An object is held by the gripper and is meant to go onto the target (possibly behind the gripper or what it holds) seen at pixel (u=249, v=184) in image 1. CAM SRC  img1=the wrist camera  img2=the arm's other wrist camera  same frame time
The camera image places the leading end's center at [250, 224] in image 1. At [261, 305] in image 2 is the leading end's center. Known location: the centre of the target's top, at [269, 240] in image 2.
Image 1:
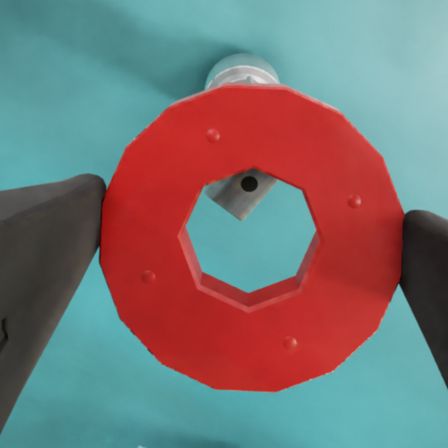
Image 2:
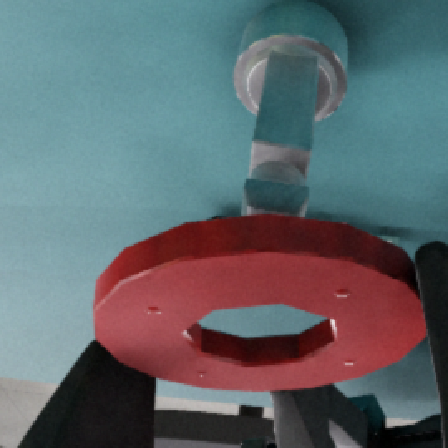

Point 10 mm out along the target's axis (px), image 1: [251, 217]
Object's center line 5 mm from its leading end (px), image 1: [251, 239]
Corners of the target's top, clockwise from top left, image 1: [257, 143], [291, 170], [241, 223], [208, 197]
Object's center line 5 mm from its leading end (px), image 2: [261, 340]
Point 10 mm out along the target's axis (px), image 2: [261, 296]
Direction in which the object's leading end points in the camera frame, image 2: [-0.02, -0.92, 0.39]
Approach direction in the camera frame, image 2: [0.09, -0.85, 0.52]
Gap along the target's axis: 11.7 mm
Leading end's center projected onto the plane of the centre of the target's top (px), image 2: [269, 238]
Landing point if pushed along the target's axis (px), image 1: [247, 185]
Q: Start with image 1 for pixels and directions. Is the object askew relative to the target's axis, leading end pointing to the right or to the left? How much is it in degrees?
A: 0.4° right
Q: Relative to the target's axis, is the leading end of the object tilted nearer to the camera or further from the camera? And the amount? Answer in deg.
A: 10.7° further
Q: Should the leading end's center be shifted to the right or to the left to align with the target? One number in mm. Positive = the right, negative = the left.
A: 0.3
